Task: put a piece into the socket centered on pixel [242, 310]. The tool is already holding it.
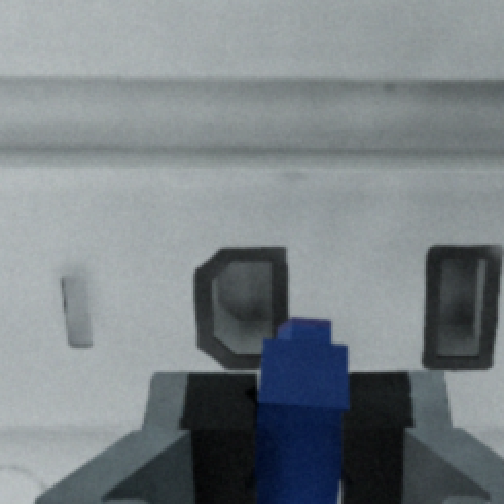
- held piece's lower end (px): x=300, y=365
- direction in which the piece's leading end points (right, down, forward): [-0.02, -0.56, 0.83]
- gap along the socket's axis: 25.3 mm
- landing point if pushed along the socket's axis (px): x=301, y=281
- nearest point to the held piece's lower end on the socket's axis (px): x=235, y=395
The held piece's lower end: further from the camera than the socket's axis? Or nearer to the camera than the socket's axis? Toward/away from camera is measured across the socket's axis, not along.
nearer
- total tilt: 1°
